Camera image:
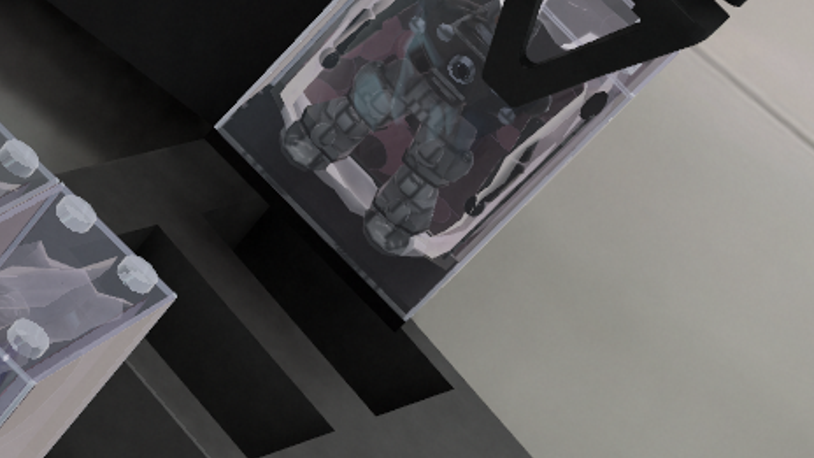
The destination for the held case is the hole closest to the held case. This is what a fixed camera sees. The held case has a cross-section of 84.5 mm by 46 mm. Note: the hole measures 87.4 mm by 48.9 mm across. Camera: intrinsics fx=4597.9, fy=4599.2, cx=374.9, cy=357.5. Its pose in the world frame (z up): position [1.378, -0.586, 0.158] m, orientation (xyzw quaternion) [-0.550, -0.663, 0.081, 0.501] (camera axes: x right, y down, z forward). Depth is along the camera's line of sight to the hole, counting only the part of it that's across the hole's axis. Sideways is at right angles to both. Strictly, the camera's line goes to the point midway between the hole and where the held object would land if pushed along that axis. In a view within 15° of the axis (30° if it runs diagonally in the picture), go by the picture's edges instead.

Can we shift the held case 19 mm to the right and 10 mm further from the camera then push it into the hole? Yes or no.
No. Tilt the held case's top 4° to the left and 2° further from the camera, pivoting on its bottom. Turn it 13° clockwise, as seen from its top. Then make that move, and slide it straight in.

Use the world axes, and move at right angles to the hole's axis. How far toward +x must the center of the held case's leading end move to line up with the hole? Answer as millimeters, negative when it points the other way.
0

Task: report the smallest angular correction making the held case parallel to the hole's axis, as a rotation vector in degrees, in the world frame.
[2, -4, 0]

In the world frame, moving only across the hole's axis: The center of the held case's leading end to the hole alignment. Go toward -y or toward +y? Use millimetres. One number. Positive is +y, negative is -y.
+21

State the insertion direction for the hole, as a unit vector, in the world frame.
[0.00, 0.00, -1.00]

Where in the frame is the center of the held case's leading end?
(327, 210)

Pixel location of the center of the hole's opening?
(328, 301)

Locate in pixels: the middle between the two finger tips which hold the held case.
(526, 68)

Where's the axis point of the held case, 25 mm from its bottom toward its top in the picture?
(376, 160)

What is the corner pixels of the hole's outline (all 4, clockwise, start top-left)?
(199, 213), (282, 191), (454, 388), (375, 416)

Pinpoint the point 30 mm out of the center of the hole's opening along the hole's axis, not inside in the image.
(382, 238)

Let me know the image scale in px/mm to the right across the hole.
3.1

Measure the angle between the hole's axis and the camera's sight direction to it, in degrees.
61

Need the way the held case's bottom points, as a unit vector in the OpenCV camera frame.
[-0.61, 0.60, 0.51]

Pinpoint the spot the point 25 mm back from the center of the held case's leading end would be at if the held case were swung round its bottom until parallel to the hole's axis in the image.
(373, 156)

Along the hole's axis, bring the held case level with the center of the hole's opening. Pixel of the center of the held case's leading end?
(272, 275)

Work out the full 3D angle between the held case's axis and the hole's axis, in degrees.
4
